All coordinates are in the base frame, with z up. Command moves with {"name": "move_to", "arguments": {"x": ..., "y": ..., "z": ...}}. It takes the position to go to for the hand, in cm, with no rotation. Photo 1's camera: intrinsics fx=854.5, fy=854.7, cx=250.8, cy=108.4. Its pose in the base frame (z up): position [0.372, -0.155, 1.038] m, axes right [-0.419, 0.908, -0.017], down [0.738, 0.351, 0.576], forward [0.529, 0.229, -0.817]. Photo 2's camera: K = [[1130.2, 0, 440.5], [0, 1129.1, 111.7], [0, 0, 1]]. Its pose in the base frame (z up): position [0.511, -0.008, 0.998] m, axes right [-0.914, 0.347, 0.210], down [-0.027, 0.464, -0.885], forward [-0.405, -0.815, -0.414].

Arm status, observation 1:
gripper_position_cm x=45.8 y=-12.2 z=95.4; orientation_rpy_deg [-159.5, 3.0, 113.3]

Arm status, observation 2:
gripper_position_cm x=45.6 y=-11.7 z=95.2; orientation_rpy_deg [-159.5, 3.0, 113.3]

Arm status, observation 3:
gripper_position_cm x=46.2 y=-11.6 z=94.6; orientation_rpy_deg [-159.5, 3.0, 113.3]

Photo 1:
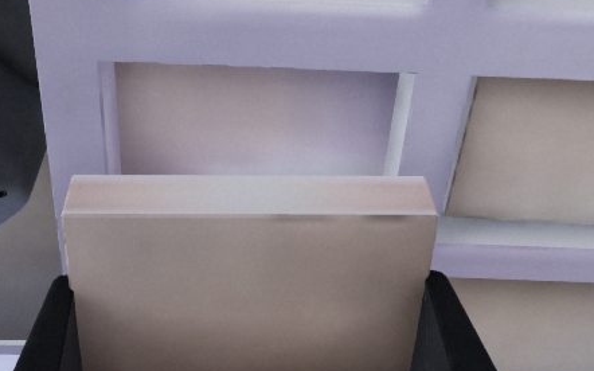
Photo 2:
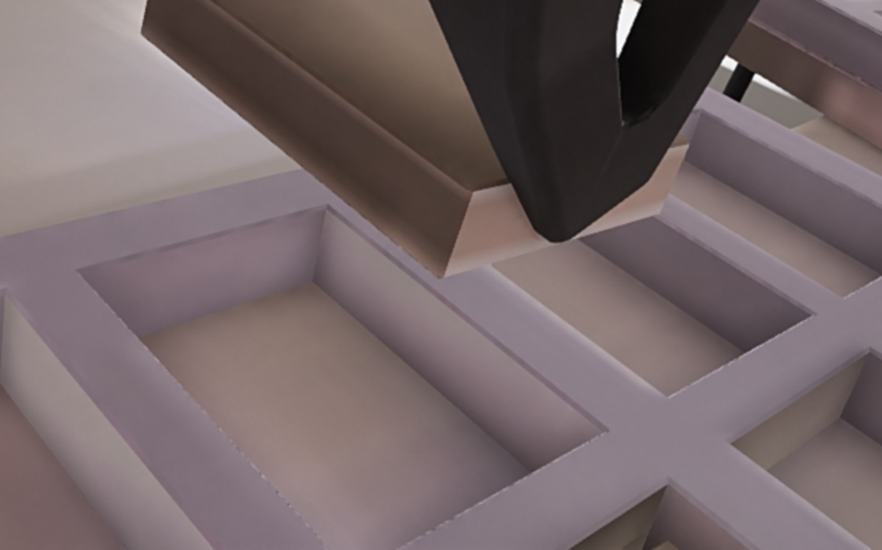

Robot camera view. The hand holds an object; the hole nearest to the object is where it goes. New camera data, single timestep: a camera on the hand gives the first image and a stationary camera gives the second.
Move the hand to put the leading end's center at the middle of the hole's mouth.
{"name": "move_to", "arguments": {"x": 46.4, "y": -11.5, "z": 91.4}}
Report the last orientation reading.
[-159.5, 3.0, 113.3]
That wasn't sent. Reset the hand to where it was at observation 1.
{"name": "move_to", "arguments": {"x": 45.8, "y": -12.2, "z": 95.4}}
